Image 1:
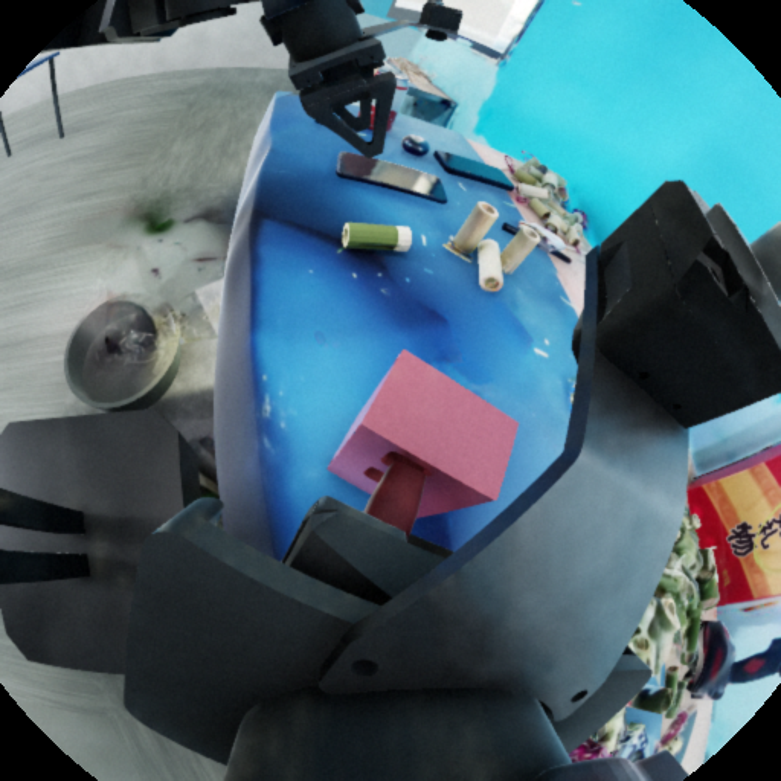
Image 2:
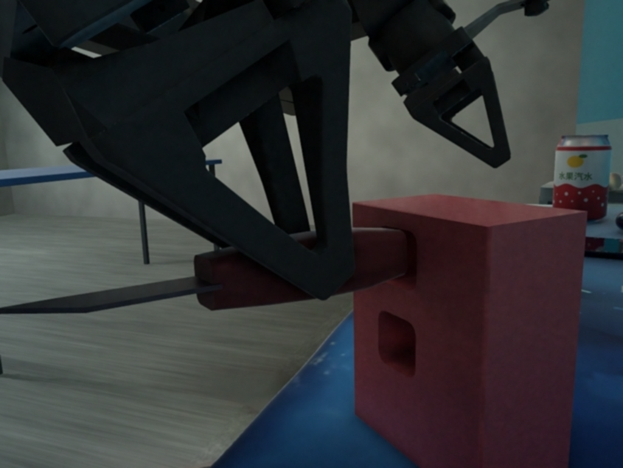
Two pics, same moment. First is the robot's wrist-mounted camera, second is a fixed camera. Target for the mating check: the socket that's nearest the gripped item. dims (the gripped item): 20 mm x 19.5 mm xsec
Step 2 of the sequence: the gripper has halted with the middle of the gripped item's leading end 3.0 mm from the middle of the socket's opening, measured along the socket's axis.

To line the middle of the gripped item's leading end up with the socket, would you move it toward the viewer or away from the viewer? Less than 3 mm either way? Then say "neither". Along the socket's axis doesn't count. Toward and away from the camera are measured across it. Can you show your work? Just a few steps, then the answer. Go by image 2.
Image 2: leading end at (391, 251), socket at (396, 257)
Image 1: leading end at (406, 472), socket at (405, 467)
Let g be the gap along the axis, d the offset away from image 2's camera, and s the offset downward in image 2
s ≈ -2.5 mm
In image 2 it looks 1.3 mm out along the axis: 0.79 g + 0.61 d + 0.01 s = 1.3
In image 1 it looks 1.6 mm across the axis (right is positive): -1.0 d + 0.05 s = 1.6
Solving: g = 3.0 mm, d = -1.7 mm
So: neither

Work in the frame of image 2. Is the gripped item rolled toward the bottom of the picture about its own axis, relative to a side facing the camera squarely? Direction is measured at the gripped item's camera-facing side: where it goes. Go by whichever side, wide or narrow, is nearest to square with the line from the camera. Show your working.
Across its leading end, its midline runs from (390, 228) to (392, 273)
Square to the camera, that would run from (387, 228) to (395, 273)
So it's rolled about 12° toward the bottom of the picture
So: yes

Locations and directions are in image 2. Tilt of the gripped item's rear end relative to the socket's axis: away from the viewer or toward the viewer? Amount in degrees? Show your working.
If it were straight, the gripped item would be seen about 53° from end-on
It's seen about 50° from end-on
Its rear end leans 53 - 50 = 3° toward the viewer, so its leading end points away from the viewer
So: toward, 3°

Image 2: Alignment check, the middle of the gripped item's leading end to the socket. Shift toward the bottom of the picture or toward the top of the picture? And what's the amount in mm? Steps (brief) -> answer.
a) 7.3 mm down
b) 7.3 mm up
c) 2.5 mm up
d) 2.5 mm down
Leading end at (391, 251), socket at (396, 257)
Gap along the axis ≈ 3.0 mm
Pushed straight in, it lands at (398, 249)
Its miss has a component of 7.1 px toward the top of the picture
Scale that way ≈ 2.81 px/mm
Offset = 7.1 / 2.81 = 2.5 mm
So: d
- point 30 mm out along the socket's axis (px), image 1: (377, 524)
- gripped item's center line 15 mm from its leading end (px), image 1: (394, 501)
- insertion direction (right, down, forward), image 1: [0.41, -0.75, 0.52]
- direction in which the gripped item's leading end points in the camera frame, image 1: [0.37, -0.77, 0.53]
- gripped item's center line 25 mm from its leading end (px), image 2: (332, 260)
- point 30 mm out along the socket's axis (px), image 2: (324, 269)
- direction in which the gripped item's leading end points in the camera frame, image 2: [0.85, -0.11, 0.52]
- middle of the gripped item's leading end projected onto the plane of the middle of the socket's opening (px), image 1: (409, 466)

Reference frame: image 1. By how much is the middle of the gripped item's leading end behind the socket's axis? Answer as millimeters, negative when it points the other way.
-2.6
